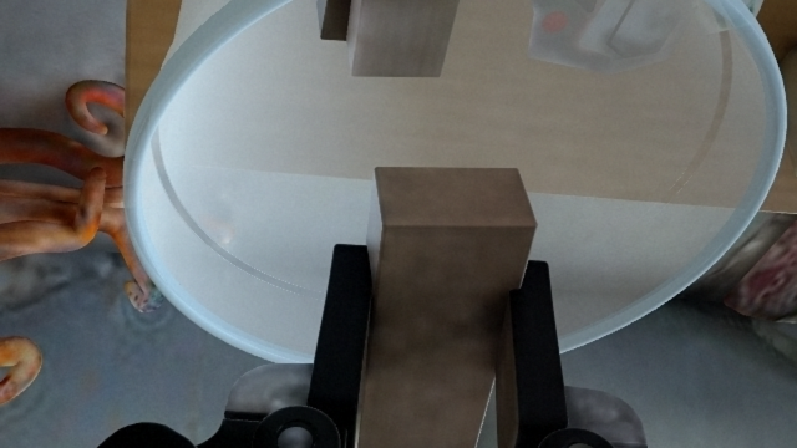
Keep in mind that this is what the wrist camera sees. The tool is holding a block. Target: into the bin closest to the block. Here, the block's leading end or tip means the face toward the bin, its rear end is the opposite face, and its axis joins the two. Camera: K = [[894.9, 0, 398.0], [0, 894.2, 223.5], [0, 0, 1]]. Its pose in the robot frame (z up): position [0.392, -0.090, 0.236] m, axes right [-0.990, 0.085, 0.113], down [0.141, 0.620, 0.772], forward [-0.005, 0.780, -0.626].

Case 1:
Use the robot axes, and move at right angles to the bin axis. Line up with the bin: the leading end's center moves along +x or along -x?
-x
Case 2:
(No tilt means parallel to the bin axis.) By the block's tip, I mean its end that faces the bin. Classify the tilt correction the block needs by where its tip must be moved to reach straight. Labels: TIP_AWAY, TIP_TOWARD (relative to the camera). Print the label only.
TIP_TOWARD
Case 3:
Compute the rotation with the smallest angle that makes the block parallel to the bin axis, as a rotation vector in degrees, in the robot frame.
[-8, 1, 0]
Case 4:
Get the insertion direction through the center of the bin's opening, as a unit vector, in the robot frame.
[0.00, 0.00, -1.00]
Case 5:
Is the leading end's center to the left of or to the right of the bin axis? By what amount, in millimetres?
Left, 10.4 mm
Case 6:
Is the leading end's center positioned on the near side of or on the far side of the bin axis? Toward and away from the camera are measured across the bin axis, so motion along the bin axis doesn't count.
Far side
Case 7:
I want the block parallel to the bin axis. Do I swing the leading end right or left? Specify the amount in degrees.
Right, 1°
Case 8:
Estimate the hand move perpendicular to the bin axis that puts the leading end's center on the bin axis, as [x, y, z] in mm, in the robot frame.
[-9.3, -21.3, 0.0]
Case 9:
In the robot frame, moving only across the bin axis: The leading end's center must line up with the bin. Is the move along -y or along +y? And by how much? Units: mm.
-y, 21.3 mm
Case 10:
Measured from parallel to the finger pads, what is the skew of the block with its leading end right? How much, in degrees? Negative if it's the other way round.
-10
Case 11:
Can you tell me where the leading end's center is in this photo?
(420, 317)
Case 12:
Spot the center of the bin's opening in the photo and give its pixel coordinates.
(459, 217)
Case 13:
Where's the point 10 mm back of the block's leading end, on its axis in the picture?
(427, 357)
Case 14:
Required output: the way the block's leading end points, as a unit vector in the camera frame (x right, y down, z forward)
[-0.12, -0.67, 0.73]
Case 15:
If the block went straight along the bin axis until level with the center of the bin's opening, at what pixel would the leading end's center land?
(416, 291)
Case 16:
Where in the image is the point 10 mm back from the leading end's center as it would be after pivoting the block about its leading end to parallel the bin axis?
(427, 362)
